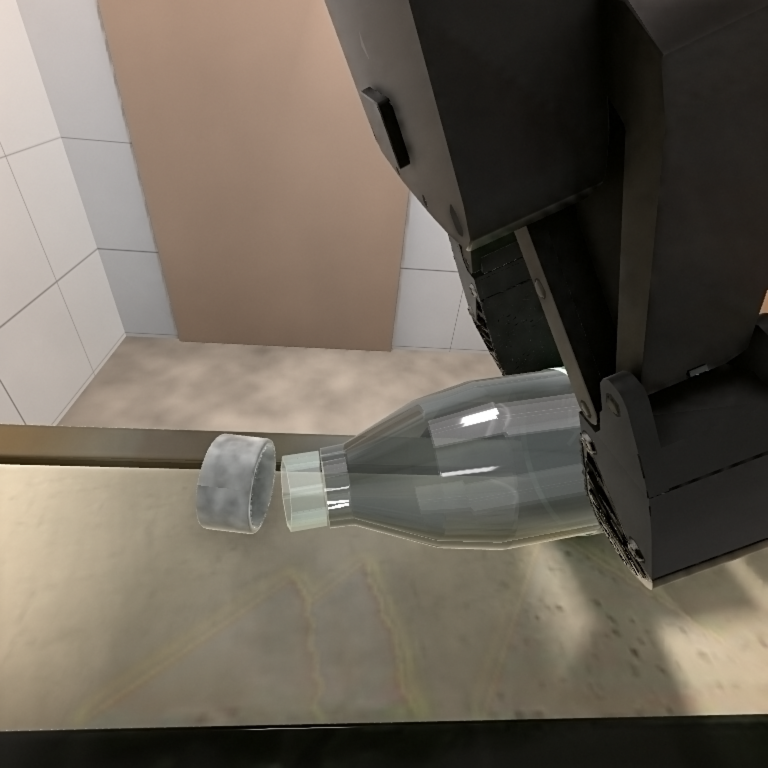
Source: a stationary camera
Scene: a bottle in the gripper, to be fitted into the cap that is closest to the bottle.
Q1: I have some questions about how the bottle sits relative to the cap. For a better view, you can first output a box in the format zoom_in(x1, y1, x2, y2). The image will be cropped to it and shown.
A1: zoom_in(200, 280, 600, 680)
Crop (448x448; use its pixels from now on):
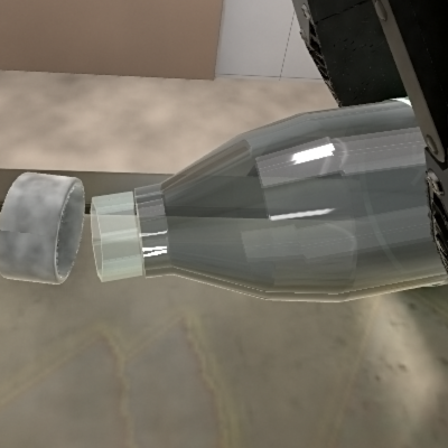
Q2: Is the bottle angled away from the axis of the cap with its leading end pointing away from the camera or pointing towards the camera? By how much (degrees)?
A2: 5° towards
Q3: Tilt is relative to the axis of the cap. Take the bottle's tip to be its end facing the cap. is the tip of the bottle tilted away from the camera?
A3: no
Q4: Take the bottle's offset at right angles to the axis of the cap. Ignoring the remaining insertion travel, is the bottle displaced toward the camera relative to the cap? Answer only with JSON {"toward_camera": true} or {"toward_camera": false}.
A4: {"toward_camera": false}
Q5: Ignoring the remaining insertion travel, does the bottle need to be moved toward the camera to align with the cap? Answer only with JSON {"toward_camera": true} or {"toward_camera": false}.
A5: {"toward_camera": true}
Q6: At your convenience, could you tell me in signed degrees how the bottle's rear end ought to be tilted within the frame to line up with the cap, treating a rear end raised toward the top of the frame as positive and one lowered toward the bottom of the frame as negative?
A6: -15°
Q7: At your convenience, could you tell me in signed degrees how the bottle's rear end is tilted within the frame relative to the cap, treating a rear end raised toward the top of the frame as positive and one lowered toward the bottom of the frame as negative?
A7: +15°
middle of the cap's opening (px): [71, 230]
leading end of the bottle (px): [97, 239]
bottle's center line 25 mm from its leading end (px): [184, 225]
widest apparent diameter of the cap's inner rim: 93 px
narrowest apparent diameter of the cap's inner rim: 22 px
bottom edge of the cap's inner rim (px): [62, 277]
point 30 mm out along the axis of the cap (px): [178, 242]
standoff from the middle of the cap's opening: 7 mm
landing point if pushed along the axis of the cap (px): [72, 236]
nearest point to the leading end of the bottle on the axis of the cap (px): [95, 232]
